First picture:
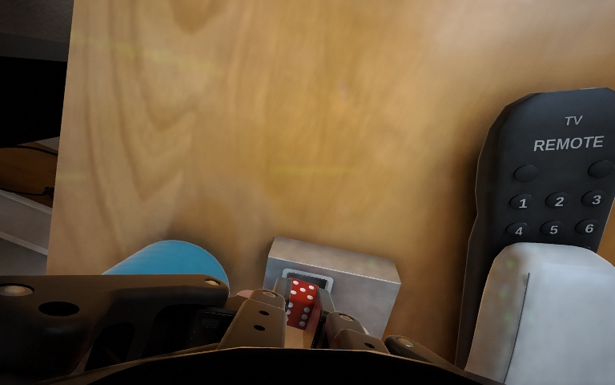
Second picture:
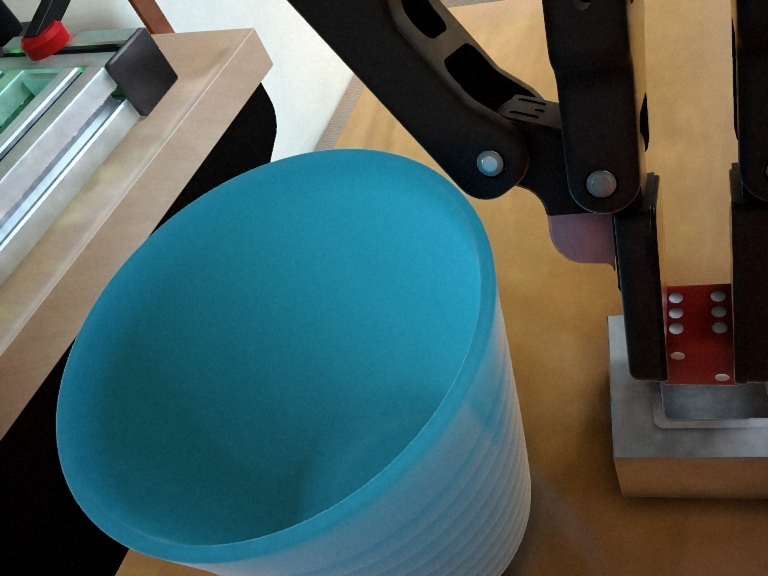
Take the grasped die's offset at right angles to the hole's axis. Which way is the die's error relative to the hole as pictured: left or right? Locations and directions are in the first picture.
Left
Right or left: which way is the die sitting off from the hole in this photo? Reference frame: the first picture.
left
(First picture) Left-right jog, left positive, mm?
-2 mm
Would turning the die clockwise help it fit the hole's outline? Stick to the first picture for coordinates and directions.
No.
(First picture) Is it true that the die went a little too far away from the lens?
No
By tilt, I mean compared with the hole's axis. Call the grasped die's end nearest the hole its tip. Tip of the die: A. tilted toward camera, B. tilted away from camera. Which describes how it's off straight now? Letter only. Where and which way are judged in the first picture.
B
